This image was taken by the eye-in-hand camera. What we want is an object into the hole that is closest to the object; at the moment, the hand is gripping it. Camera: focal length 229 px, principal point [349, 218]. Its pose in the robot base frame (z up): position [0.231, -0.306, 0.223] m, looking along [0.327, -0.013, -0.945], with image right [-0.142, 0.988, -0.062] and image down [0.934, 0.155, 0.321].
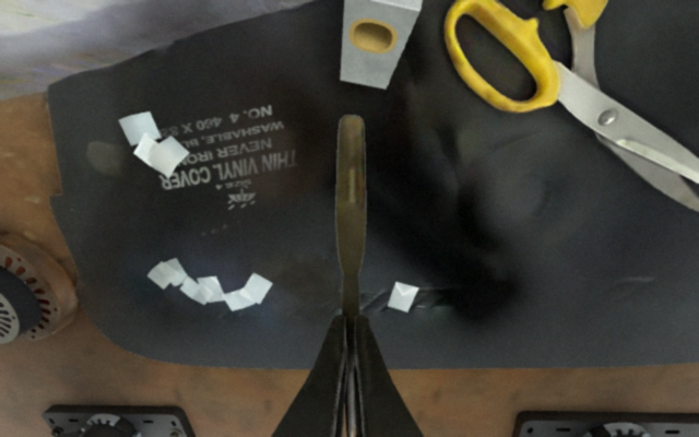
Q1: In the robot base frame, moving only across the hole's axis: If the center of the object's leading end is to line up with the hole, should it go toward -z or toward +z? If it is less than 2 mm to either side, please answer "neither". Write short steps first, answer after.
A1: Move to the right ≈ 3.9 mm, along [0.02, 1.00, -0.05]
Move away from the viewer ≈ -11.6 mm, along [0.30, -0.05, -0.95]
z: 3.9 × -0.05 + -11.6 × -0.95 = 10.8 mm
Answer: +z
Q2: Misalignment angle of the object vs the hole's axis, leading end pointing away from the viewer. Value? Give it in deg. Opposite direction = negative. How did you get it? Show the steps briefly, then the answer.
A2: If it were straight, the object would be seen about 68° from end-on
It's seen about 58° from end-on
Its rear end leans 68 - 58 = 10° toward the viewer, so its leading end points away from the viewer
Answer: 10
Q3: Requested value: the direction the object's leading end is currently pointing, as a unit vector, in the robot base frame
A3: [-0.88, -0.15, -0.46]
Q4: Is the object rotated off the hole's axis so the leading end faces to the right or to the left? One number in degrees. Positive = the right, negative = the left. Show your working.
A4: Leading end at [351, 119]
50 mm back along its center line: [350, 222]
If it were straight, that would be at [335, 222]
The difference has a component of 14.8 px to the right
At about 2.15 px/mm, that's 14.8 / 2.15 = 6.9 mm
Its rear end leans asin(6.9 / 50) = 8° that way, so its leading end points to the left
Answer: -8
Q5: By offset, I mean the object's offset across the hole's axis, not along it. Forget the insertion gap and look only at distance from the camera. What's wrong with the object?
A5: Too far from the camera.
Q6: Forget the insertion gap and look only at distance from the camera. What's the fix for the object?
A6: Move it toward the camera.
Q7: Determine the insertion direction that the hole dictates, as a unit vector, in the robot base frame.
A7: [-0.95, 0.00, -0.30]
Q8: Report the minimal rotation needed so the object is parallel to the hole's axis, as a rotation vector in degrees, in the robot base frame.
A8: [3, 10, -8]
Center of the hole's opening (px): [372, 37]
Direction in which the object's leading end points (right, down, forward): [0.01, -0.99, 0.15]
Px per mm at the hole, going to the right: 2.4
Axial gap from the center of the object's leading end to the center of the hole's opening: 30.7 mm
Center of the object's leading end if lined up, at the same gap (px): [361, 109]
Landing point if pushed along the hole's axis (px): [361, 54]
